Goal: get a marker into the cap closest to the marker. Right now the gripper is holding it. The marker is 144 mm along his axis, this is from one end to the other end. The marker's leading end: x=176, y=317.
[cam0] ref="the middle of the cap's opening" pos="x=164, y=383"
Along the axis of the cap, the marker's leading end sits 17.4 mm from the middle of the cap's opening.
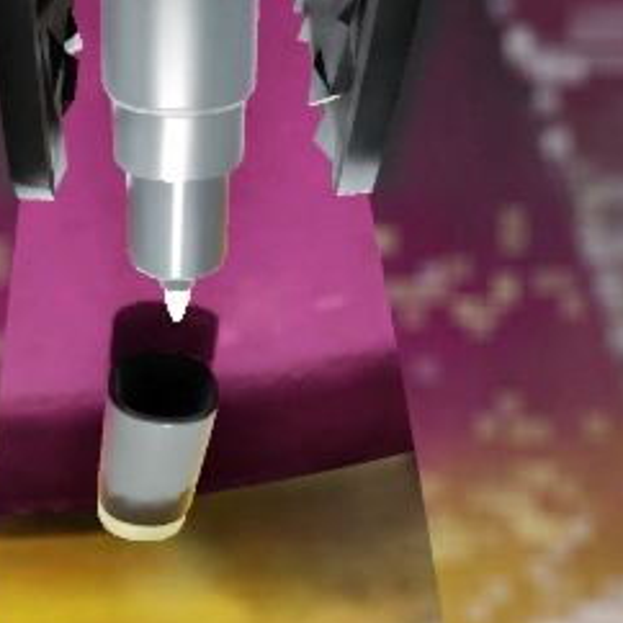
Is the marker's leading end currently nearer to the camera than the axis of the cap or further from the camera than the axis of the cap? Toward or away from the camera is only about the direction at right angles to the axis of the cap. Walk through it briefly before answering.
Leading end at x=176, y=317, cap at x=164, y=383
Gap along the axis ≈ 17.4 mm
Pushed straight in, it lands at x=158, y=421
Its miss has a component of 38.3 px nearer to the camera
Scale that way ≈ 5.66 px/mm
Offset = 38.3 / 5.66 = 6.8 mm
Answer: nearer
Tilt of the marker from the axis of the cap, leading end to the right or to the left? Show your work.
Leading end at x=176, y=317
30 mm back along its center line: x=178, y=75
If it were straight, that would be at x=216, y=81
The difference has a component of 38.1 px to the left
At about 10.59 px/mm, that's 38.1 / 10.59 = 3.6 mm
Its rear end leans asin(3.6 / 30) = 7° that way, so its leading end points to the right
Answer: right
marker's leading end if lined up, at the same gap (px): x=182, y=279
